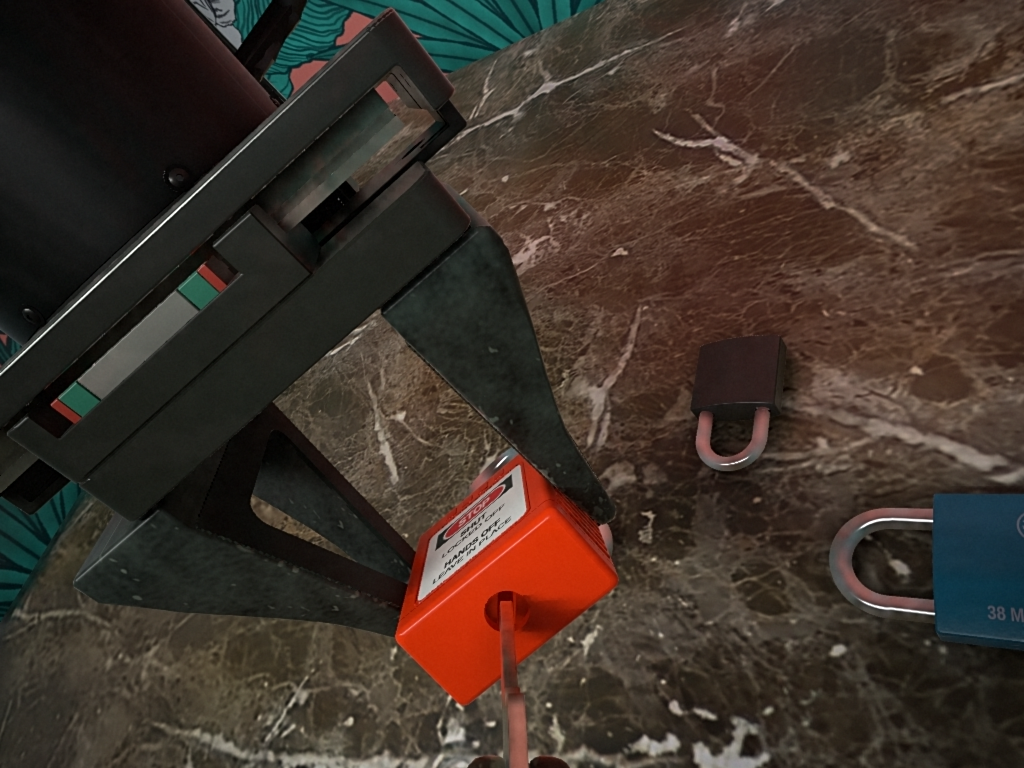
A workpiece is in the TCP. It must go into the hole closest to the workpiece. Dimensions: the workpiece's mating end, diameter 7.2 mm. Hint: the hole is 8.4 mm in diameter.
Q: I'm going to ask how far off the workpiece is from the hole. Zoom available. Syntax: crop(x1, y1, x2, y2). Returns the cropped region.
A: crop(420, 578, 610, 768)
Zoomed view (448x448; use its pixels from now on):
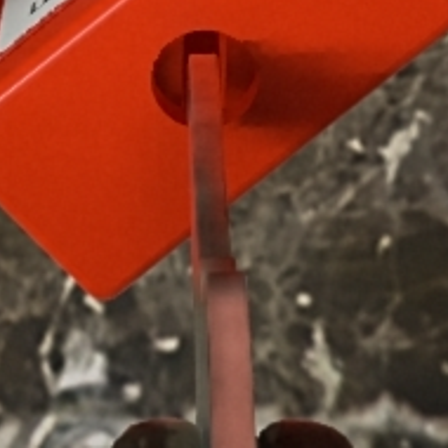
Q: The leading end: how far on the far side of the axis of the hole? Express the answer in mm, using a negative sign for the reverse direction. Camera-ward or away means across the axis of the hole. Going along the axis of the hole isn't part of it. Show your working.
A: Leading end at [201, 76], hole at [204, 79]
Gap along the axis ≈ 0.1 mm
Pushed straight in, it lands at [201, 75]
Its miss has a component of 3.9 px nearer to the camera
Scale that way ≈ 11.87 px/mm
Offset = 3.9 / 11.87 = 0.3 mm
Answer: -0.3
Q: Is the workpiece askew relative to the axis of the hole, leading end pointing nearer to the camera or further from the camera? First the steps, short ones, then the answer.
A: If it were straight, the workpiece would be seen about 29° from end-on
It's seen about 31° from end-on
Its tail end leans 31 - 29 = 2° further from the camera, so its leading end points nearer to the camera
Answer: Nearer
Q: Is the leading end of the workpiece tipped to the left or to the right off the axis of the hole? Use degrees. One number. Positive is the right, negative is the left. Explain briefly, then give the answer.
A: Leading end at [201, 76]
30 mm back along its center line: [215, 349]
If it were straight, that would be at [213, 332]
The difference has a component of 1.1 px to the right
At about 16.81 px/mm, that's 1.1 / 16.81 = 0.1 mm
Its tail end leans asin(0.1 / 30) = 0° that way
Answer: 0
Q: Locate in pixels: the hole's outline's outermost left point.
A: [150, 82]
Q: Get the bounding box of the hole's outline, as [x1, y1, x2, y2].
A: [150, 29, 258, 129]
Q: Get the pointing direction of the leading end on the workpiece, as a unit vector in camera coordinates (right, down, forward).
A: [-0.04, -0.22, 0.97]
